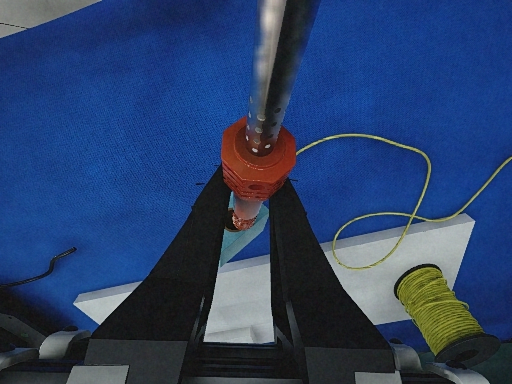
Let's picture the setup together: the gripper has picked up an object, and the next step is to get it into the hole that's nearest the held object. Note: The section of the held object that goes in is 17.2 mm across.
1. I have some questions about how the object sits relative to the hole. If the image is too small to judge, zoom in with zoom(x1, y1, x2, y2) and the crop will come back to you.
zoom(200, 140, 310, 250)
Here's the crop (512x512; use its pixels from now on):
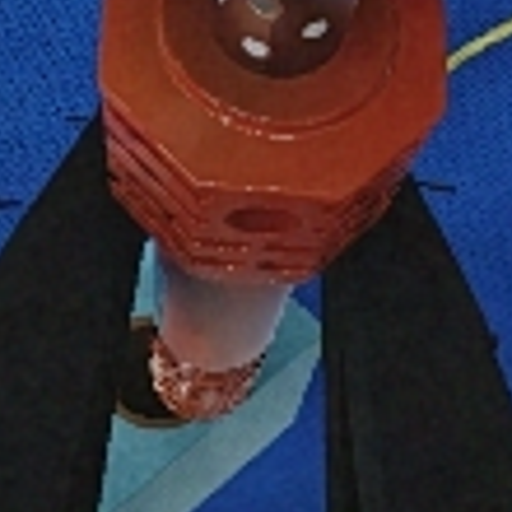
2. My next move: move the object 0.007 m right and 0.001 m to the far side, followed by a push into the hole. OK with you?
Not yet. That move goes the wrong way. Tilt the object's tail end 12 deg to the far side, pivoting on its leading end. Move the object 0.007 m left and 0.001 m to the far side. Then guide it straight in.
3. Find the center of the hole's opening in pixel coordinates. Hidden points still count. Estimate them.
(158, 370)
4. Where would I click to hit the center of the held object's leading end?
(202, 371)
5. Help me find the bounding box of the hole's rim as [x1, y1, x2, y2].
[106, 323, 210, 418]
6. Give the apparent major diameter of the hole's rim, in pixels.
105 px
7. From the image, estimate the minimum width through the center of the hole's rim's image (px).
95 px
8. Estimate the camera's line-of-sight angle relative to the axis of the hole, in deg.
25 deg
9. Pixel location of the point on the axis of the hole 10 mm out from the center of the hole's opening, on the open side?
(161, 344)
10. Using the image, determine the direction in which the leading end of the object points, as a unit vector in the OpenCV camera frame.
[-0.10, 0.34, 0.94]
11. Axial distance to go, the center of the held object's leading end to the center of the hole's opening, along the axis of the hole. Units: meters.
0.003 m
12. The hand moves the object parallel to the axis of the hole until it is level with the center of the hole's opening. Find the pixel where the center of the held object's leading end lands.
(201, 379)
